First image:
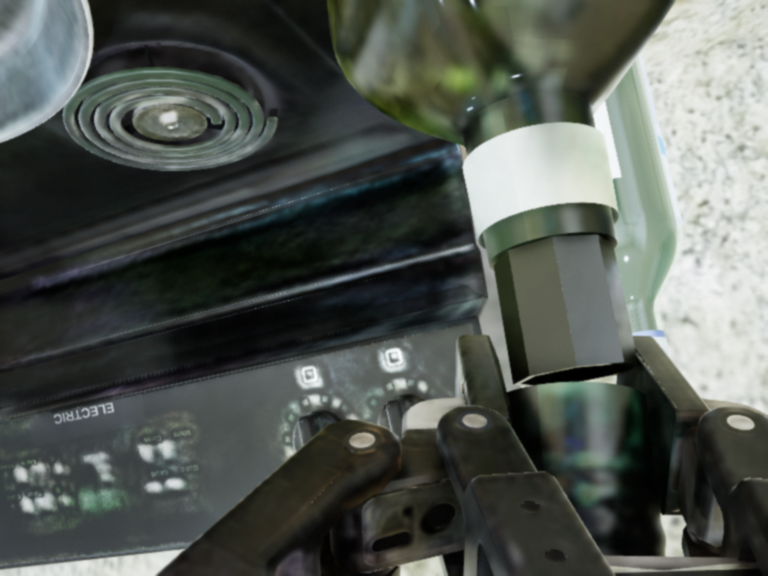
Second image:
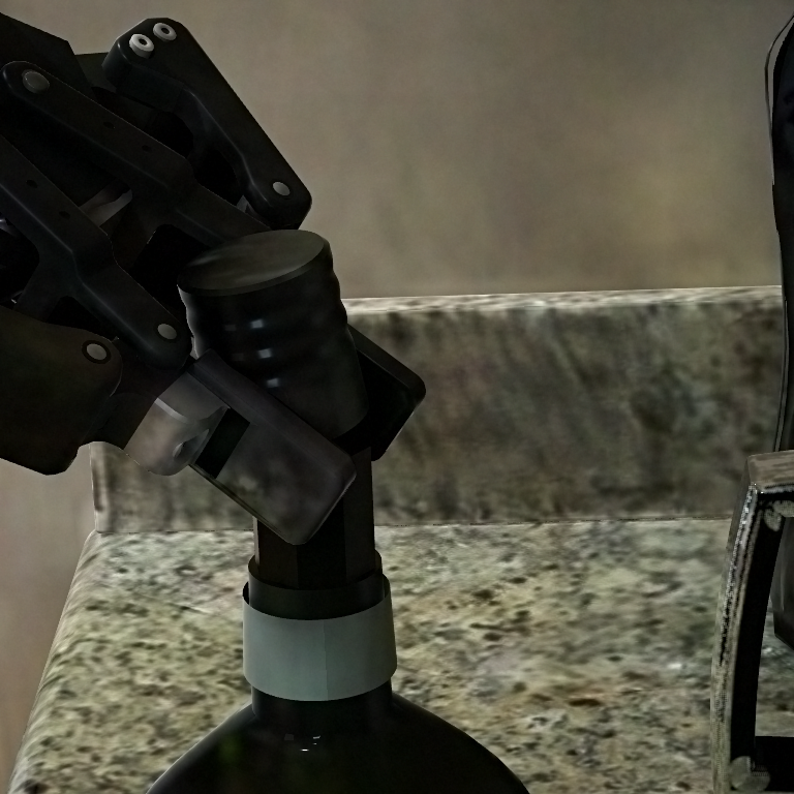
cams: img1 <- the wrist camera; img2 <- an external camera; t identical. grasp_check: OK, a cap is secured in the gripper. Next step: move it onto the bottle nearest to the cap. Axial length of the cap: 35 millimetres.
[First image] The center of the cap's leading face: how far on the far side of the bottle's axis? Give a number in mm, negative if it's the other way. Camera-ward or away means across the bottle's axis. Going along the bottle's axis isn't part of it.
-2.1

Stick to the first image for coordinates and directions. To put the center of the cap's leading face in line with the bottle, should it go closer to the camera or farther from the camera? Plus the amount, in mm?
2.1 mm farther

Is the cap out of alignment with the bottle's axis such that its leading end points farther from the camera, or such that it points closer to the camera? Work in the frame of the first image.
farther

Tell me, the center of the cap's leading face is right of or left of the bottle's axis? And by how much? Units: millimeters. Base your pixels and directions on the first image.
2.6 mm left

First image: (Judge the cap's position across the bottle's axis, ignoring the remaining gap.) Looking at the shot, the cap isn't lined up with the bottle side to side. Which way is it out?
Left

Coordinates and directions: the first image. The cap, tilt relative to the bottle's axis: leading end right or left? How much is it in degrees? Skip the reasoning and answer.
5 deg right

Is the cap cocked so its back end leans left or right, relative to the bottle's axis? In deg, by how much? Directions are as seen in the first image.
5 deg left
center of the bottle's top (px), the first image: (574, 375)
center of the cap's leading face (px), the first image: (567, 403)
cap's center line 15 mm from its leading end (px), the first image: (573, 479)
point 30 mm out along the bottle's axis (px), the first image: (603, 527)
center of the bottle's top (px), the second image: (308, 442)
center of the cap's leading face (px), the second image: (294, 420)
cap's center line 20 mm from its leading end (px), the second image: (270, 330)
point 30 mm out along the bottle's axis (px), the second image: (301, 301)
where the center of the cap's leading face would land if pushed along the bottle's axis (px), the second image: (295, 447)
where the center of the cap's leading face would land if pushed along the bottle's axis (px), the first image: (561, 376)

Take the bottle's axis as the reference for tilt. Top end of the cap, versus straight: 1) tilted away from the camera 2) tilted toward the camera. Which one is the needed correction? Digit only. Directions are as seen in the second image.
1

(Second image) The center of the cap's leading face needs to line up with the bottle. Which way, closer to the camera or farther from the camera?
farther
